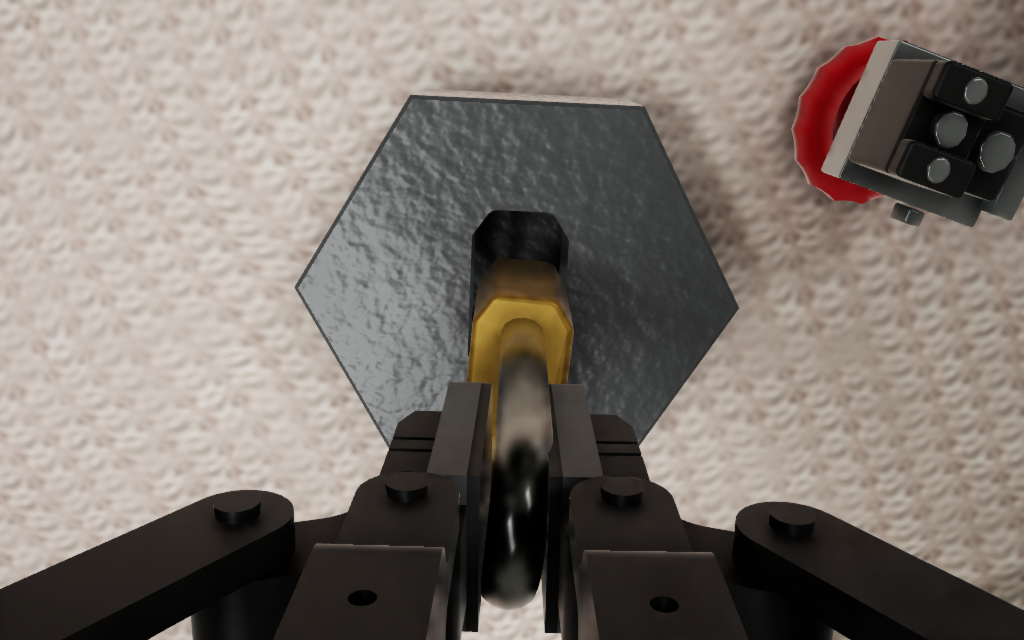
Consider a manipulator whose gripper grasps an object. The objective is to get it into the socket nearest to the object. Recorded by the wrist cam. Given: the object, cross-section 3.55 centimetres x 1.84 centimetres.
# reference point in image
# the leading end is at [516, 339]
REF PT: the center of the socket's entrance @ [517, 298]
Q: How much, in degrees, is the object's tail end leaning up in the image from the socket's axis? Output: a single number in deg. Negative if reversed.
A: -1
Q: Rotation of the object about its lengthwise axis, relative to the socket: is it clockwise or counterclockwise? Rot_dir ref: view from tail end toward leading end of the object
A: Clockwise
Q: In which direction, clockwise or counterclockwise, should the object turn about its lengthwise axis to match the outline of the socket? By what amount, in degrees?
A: 3 deg counterclockwise
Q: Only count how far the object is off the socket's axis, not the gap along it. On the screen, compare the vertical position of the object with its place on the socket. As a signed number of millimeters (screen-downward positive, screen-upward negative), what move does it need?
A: -8.4 mm
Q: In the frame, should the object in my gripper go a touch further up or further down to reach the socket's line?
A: up
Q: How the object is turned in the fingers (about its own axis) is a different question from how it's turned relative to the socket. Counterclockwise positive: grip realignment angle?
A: +5°
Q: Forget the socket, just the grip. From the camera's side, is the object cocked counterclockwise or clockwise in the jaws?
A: clockwise
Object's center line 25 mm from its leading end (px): [516, 379]
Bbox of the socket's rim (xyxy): [467, 210, 568, 382]
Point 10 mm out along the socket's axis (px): [517, 310]
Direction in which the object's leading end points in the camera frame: [0.00, -0.28, 0.96]
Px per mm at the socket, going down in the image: 4.5
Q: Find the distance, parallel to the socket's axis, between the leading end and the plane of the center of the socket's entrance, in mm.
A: Unclear from nearly end-on: probably 0 to 7 mm. A side view would settle it.
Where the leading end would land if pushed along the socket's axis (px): [516, 336]
